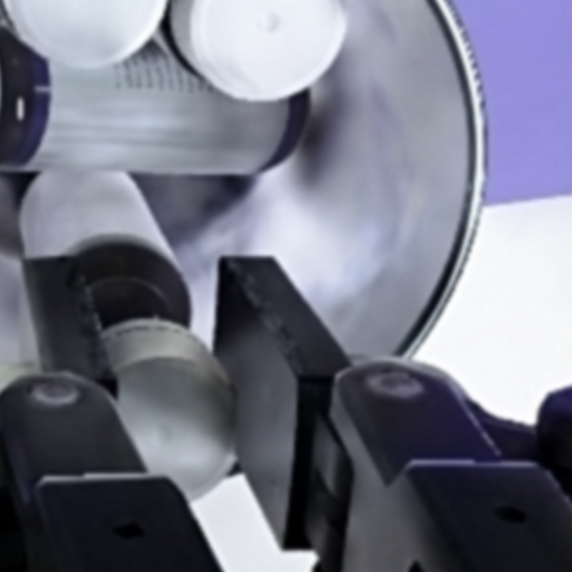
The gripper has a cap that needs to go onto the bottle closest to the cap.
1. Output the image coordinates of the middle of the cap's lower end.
(141, 395)
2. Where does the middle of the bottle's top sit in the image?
(123, 337)
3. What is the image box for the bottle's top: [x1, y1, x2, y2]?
[69, 286, 177, 387]
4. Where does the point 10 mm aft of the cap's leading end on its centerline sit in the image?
(155, 424)
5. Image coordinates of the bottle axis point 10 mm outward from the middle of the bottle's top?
(131, 363)
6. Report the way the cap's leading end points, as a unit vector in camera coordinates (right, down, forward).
[-0.06, -0.32, 0.95]
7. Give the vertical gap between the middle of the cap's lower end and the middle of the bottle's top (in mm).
22.2
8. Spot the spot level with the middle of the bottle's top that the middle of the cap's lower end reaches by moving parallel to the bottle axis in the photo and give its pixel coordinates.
(121, 335)
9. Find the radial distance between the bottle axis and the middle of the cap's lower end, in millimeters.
0.4
